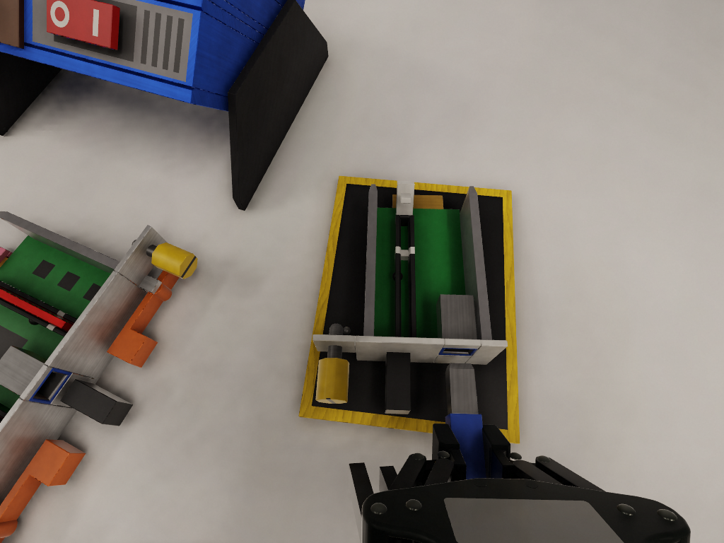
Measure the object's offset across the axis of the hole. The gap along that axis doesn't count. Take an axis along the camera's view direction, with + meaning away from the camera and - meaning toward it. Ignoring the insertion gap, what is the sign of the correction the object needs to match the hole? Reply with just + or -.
+
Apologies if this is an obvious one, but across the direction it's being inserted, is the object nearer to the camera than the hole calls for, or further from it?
nearer
